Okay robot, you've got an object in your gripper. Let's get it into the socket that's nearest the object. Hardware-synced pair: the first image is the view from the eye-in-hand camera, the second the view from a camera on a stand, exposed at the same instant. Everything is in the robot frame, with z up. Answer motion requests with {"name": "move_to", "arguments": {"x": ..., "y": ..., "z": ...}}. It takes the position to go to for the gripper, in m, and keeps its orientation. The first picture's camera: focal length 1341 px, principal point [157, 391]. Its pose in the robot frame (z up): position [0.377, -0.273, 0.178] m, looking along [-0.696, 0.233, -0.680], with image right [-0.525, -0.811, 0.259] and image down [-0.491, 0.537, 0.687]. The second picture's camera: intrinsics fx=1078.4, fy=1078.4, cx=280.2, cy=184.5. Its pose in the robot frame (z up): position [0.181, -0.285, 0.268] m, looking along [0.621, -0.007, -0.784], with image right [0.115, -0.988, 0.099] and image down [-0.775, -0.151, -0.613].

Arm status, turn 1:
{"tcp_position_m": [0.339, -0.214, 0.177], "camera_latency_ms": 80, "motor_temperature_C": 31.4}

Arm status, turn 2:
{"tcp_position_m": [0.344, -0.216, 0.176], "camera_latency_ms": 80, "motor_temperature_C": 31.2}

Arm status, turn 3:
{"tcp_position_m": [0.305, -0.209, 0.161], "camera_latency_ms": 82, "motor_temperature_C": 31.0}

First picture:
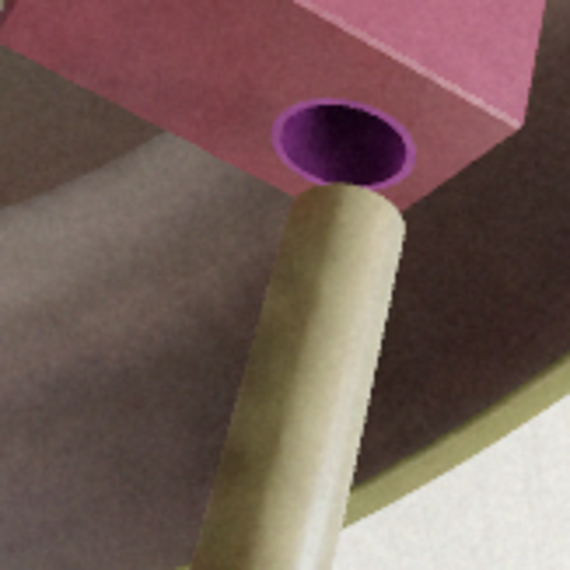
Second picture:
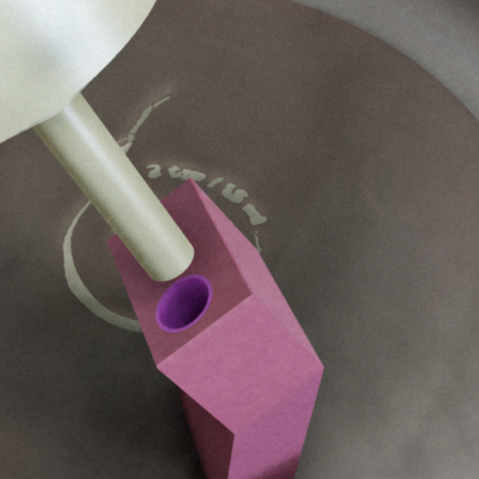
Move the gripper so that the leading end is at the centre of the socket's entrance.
{"name": "move_to", "arguments": {"x": 0.303, "y": -0.212, "z": 0.150}}
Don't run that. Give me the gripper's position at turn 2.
[0.344, -0.216, 0.176]
